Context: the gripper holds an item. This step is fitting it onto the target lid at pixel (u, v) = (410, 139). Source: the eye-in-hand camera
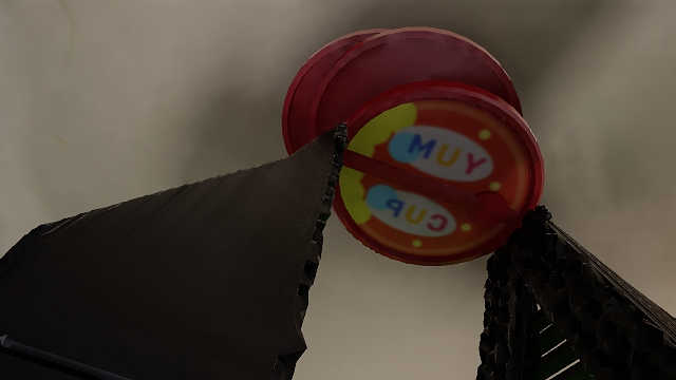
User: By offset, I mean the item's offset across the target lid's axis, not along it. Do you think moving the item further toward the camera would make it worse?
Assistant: No

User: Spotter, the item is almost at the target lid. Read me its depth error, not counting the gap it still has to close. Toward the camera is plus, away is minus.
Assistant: -10 mm

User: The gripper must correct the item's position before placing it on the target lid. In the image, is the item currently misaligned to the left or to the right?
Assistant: To the right
